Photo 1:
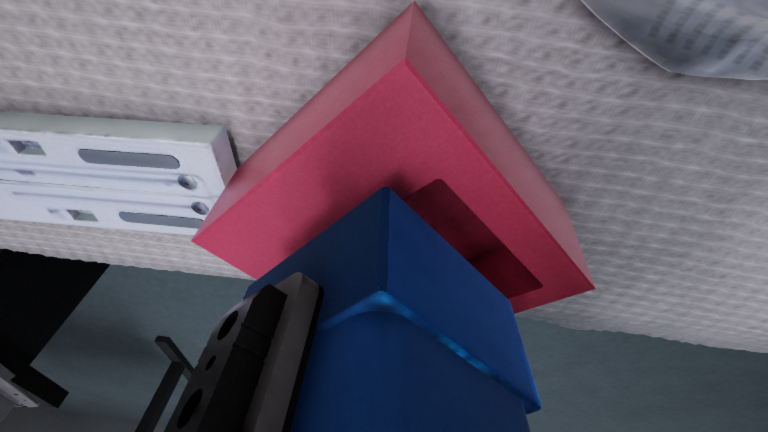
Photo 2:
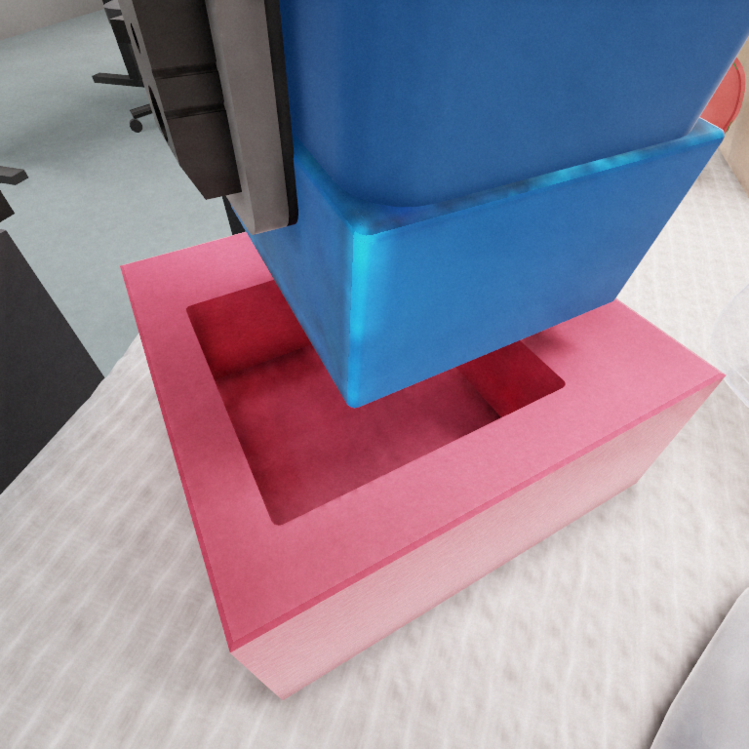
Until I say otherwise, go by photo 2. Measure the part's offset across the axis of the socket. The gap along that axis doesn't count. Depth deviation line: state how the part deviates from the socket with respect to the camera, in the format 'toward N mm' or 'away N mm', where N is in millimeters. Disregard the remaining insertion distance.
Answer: away 11.9 mm
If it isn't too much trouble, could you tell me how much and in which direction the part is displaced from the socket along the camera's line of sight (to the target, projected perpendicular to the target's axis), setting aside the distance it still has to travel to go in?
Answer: 11.9 mm away from the camera
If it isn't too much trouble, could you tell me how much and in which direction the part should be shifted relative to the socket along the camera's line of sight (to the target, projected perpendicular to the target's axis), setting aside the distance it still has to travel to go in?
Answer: 11.9 mm toward the camera
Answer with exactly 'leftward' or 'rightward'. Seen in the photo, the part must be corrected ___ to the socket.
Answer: leftward
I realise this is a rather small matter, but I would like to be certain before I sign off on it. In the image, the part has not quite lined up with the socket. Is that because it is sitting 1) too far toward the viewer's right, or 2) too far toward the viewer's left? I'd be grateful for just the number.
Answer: 1
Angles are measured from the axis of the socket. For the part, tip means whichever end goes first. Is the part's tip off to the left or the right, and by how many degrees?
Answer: The left, 5°
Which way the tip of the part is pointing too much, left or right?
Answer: It points too much to the left.
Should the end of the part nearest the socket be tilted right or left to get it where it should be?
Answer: right
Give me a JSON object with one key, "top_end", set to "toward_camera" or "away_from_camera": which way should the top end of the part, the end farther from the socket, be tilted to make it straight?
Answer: {"top_end": "away_from_camera"}
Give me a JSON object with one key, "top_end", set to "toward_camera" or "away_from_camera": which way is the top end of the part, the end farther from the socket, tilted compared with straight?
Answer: {"top_end": "toward_camera"}
